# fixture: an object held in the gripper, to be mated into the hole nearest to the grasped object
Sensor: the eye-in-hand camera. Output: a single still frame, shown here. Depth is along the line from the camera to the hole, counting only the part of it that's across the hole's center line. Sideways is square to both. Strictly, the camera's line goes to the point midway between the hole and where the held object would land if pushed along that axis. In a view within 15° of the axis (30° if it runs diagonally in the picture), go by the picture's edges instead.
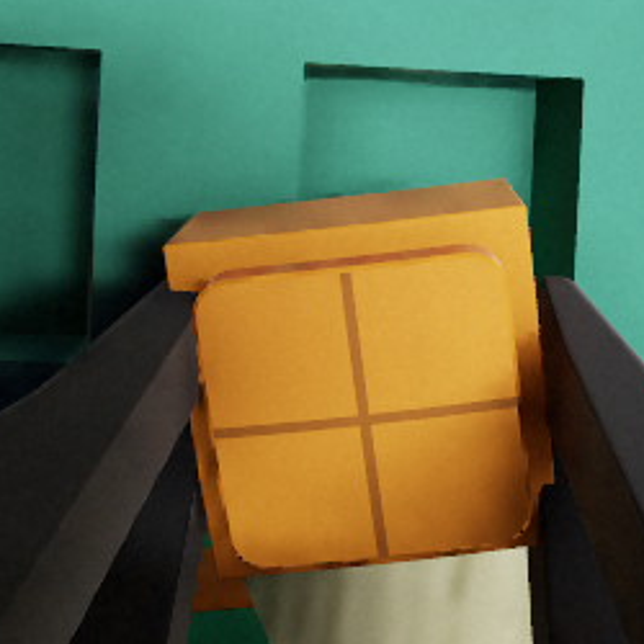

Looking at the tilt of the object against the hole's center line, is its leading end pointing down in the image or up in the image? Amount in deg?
up, 10°
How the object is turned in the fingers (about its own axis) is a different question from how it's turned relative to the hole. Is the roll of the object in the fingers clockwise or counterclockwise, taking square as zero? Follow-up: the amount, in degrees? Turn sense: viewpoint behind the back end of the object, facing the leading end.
counterclockwise, 10°
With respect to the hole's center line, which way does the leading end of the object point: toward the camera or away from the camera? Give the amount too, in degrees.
away, 12°
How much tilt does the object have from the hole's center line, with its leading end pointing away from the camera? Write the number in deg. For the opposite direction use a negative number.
12
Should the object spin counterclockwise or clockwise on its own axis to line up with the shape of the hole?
clockwise
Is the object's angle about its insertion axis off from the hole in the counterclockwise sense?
Yes.
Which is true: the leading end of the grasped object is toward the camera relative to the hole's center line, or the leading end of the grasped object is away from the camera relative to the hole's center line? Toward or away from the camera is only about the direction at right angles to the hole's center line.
toward
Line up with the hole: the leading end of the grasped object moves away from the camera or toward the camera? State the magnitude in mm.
away, 3.1 mm
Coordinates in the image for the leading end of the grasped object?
(368, 347)
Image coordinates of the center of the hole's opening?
(442, 219)
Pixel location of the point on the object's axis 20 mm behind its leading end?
(365, 405)
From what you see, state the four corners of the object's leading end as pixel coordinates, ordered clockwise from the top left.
(196, 212), (505, 177), (536, 470), (240, 503)
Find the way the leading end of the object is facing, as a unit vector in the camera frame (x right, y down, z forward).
[-0.03, 0.00, 1.00]
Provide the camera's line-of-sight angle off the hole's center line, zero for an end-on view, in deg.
19°
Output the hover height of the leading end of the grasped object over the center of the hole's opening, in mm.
7.5 mm
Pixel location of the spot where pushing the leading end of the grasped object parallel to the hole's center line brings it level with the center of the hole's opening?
(351, 333)
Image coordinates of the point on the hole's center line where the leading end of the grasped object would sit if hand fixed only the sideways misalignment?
(464, 227)
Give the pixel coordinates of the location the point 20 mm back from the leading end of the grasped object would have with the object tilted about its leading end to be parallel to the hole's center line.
(427, 392)
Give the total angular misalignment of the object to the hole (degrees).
16°
